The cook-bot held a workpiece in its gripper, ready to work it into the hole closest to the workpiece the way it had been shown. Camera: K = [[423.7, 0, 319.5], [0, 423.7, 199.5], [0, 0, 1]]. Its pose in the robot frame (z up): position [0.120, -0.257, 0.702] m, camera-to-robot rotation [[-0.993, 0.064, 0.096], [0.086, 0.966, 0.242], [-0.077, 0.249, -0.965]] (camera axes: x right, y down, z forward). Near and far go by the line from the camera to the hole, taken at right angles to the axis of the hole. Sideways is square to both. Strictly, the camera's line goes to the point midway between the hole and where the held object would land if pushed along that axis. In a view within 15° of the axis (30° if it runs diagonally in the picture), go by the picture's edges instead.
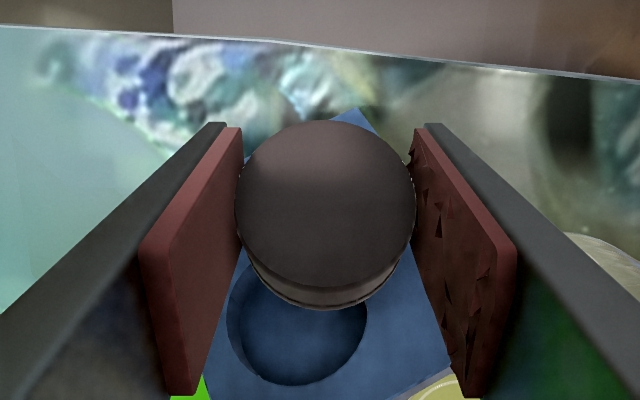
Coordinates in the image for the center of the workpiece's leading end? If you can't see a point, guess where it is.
(324, 231)

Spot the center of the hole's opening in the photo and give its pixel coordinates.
(295, 308)

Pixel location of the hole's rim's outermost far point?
(274, 248)

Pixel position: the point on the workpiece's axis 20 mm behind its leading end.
(325, 195)

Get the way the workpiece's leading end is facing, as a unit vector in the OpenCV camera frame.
[0.00, 0.38, 0.93]

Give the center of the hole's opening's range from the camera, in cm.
10.5 cm

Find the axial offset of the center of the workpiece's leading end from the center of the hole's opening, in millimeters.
18.2 mm

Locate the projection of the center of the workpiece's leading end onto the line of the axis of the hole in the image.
(281, 283)

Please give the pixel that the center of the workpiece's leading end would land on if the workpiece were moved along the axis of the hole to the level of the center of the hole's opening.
(331, 262)

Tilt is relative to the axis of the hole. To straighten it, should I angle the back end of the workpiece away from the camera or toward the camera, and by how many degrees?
Away from the camera, 10 degrees

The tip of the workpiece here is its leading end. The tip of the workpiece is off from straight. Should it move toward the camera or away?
toward

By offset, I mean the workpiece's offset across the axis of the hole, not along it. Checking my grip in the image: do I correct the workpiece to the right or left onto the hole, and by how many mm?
Left, 12.3 mm

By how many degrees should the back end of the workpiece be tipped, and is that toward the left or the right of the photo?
3°, toward the left.

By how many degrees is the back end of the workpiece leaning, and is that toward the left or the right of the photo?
3°, toward the right.

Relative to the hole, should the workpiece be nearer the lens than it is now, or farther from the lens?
Nearer

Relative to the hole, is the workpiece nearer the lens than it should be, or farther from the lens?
Farther

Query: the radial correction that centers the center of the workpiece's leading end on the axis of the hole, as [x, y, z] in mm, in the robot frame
[9.0, 8.0, 7.9]

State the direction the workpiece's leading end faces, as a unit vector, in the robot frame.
[0.11, 0.59, -0.80]

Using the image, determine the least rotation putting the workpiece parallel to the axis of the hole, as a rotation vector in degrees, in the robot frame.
[8, 5, 5]
